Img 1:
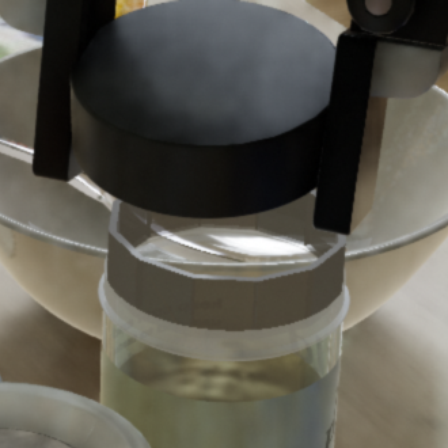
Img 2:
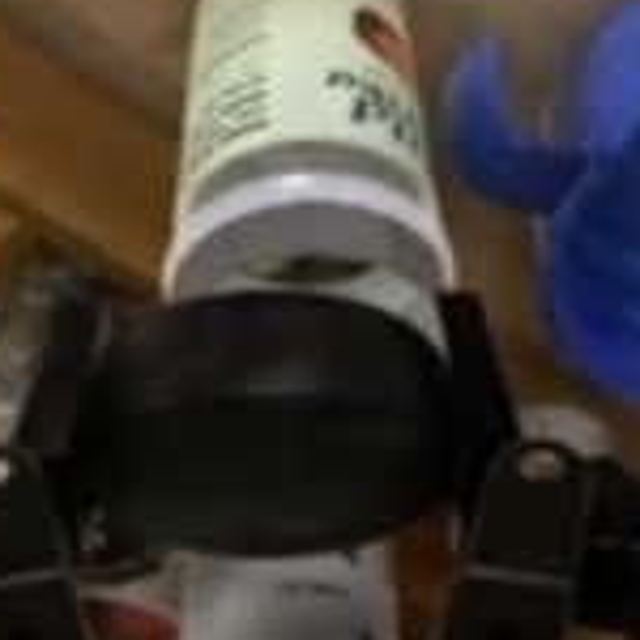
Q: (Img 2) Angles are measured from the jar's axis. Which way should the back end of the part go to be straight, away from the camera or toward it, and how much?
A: Toward the camera, 9 degrees.
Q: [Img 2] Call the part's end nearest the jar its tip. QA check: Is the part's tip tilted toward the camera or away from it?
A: The tip is tilted 9° toward the camera.
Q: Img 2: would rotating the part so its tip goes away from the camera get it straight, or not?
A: yes
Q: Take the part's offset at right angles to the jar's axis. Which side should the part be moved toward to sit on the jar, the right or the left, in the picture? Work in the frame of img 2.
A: right
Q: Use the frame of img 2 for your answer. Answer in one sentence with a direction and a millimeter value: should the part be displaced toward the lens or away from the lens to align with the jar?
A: It should be displaced 6.5 mm away from the lens.
